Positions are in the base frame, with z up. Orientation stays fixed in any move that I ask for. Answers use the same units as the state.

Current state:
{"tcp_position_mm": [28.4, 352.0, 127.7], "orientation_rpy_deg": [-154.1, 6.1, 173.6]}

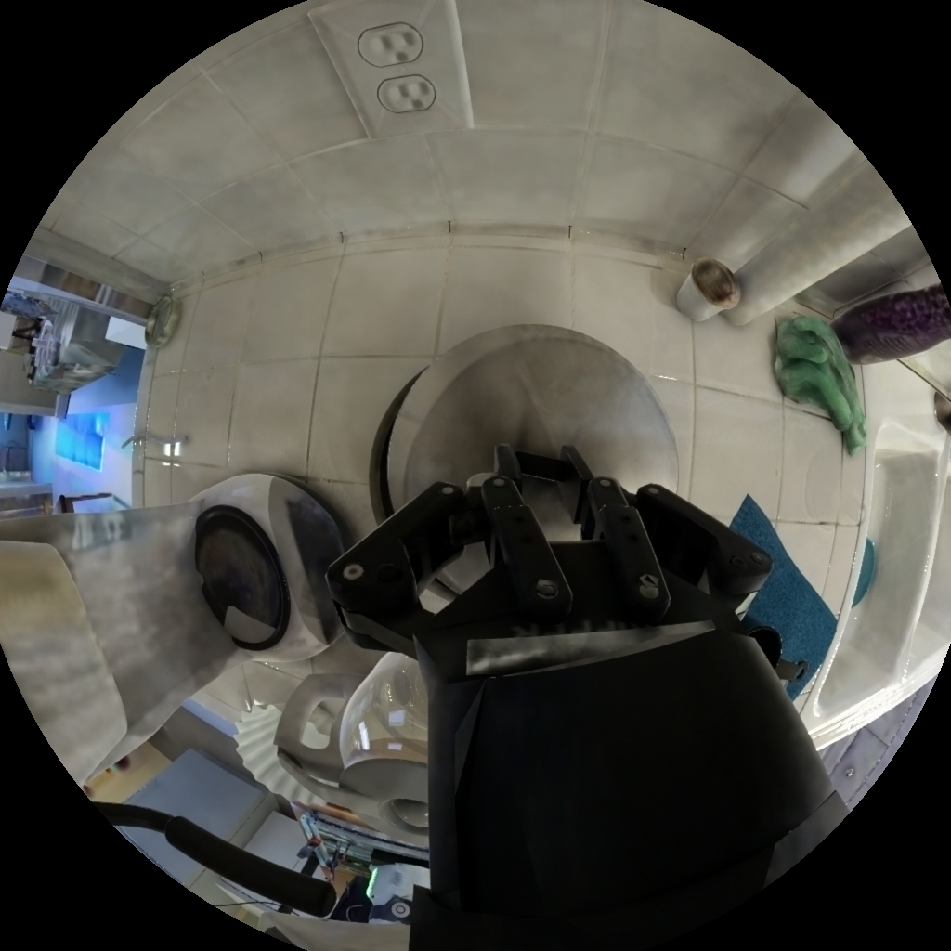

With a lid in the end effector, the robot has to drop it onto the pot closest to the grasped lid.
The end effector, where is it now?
[28.4, 352.0, 127.7]
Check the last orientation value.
[-154.1, 6.1, 173.6]
